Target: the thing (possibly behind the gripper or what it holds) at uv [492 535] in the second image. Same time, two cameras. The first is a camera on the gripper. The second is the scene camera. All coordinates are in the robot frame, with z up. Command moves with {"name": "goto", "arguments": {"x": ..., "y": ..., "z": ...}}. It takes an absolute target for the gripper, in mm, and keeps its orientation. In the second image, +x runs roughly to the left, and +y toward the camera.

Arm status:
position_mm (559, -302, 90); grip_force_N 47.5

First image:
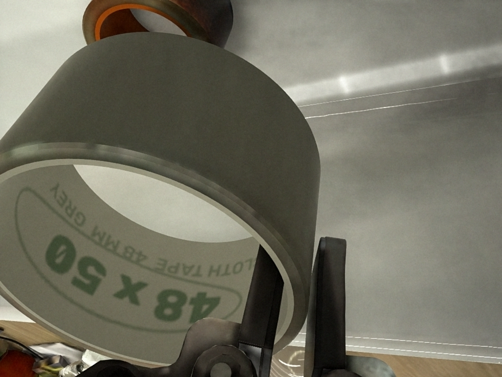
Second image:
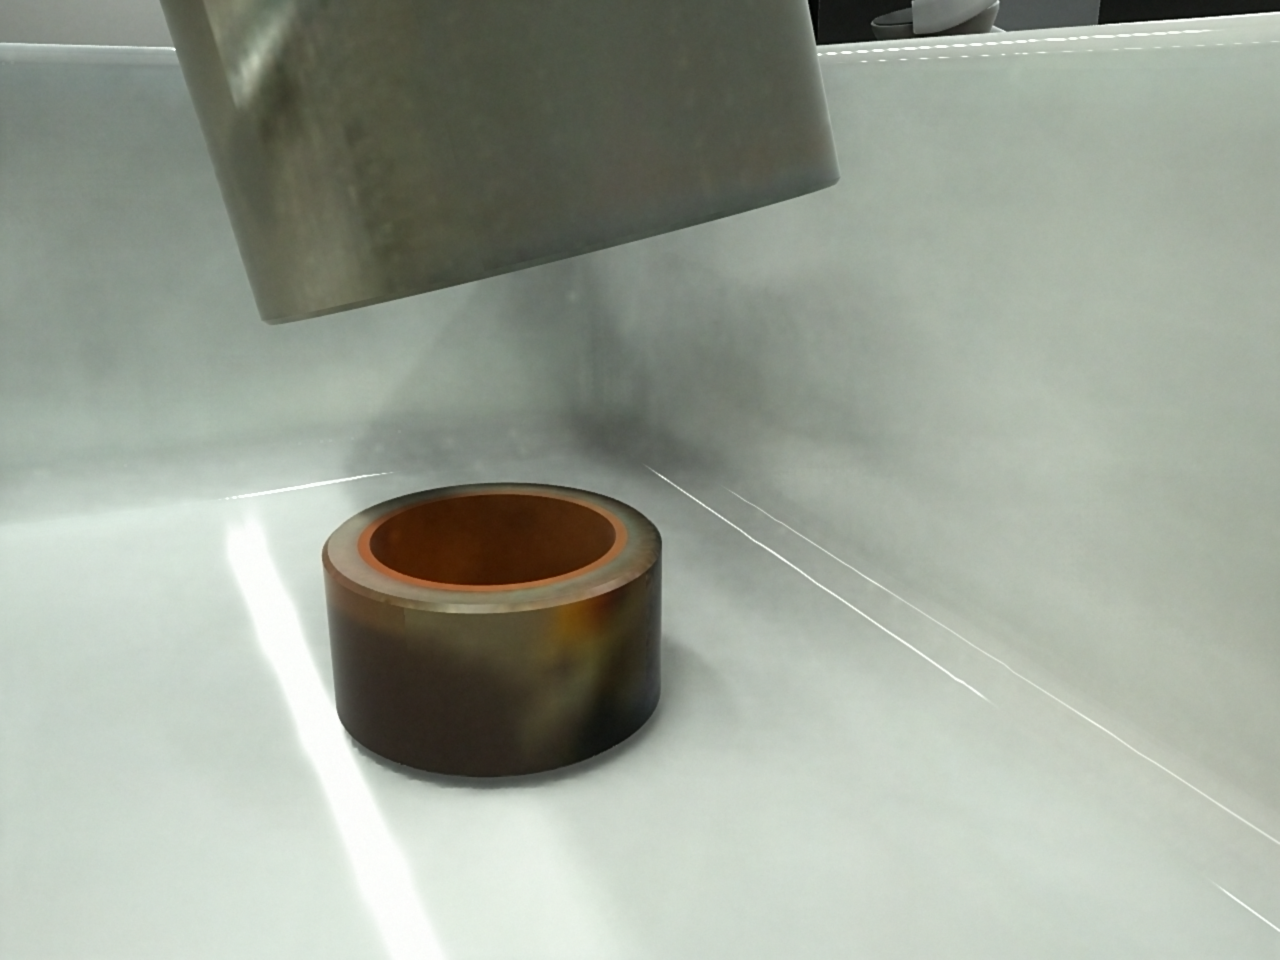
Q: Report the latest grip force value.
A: 47.5 N
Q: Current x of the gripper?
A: 559
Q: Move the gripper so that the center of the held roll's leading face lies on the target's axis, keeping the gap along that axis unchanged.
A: {"name": "goto", "arguments": {"x": 567, "y": -279, "z": 90}}
